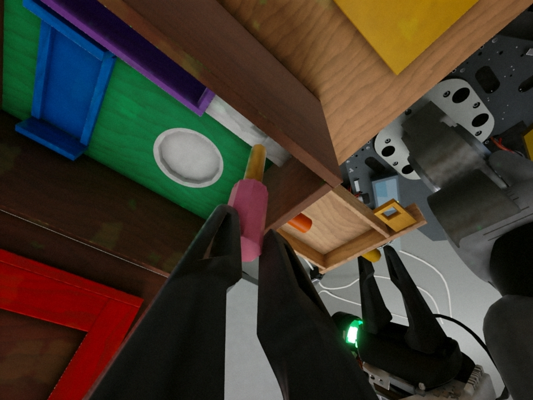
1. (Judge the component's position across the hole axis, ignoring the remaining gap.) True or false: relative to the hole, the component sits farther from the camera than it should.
True

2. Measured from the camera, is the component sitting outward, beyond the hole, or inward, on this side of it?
Outward
